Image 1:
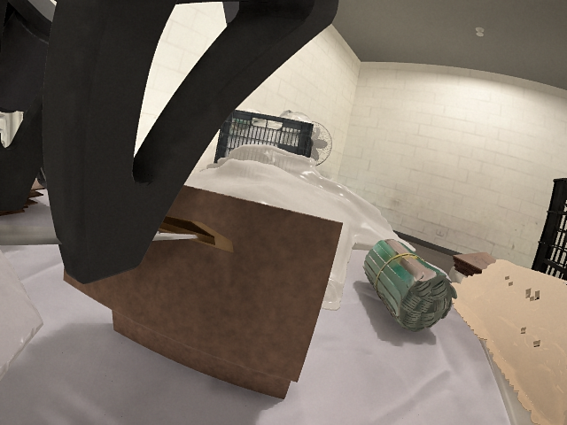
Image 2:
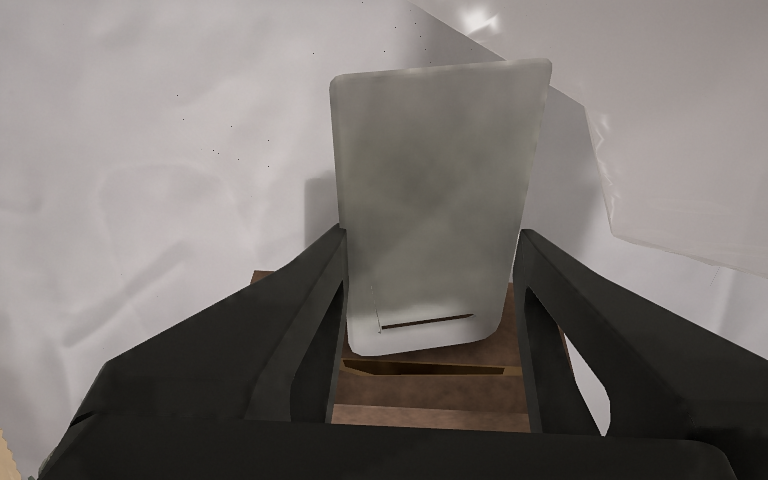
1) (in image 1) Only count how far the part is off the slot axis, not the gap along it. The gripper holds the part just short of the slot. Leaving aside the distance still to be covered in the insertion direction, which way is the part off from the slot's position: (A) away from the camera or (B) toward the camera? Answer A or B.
A
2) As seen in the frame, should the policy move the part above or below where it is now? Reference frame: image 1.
Above
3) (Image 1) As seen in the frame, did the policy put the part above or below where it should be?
Below
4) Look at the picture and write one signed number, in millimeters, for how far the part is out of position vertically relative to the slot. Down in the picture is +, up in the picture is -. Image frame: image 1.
+5 mm
